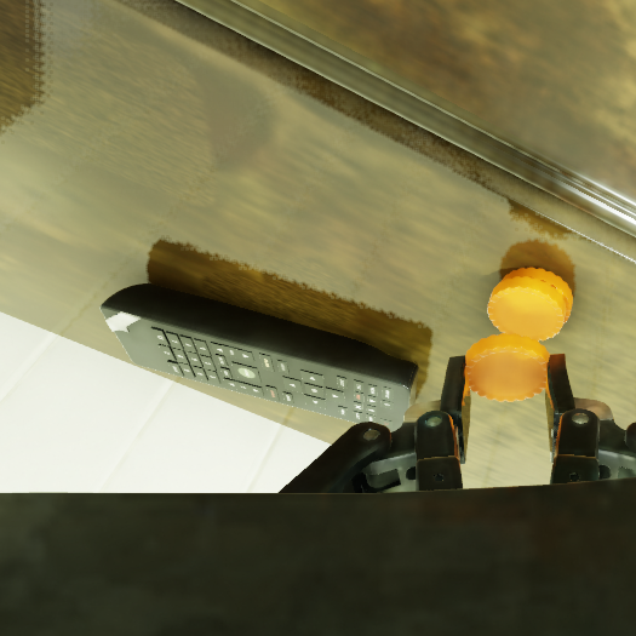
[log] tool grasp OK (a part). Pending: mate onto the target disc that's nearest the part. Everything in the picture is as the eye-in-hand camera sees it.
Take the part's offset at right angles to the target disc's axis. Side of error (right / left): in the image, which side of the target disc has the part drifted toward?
Left
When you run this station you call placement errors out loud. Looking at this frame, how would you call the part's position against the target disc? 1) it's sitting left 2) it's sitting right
1
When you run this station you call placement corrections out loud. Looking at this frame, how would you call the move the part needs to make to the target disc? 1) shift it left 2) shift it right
2
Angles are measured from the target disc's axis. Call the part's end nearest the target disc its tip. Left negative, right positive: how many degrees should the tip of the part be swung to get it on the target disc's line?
12°
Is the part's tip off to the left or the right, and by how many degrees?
The left, 12°
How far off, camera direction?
7.5 mm too close to the camera.
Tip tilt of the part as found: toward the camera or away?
As found, the tip is tilted 4° away from the camera.
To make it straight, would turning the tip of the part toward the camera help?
Yes
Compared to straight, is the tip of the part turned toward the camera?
No
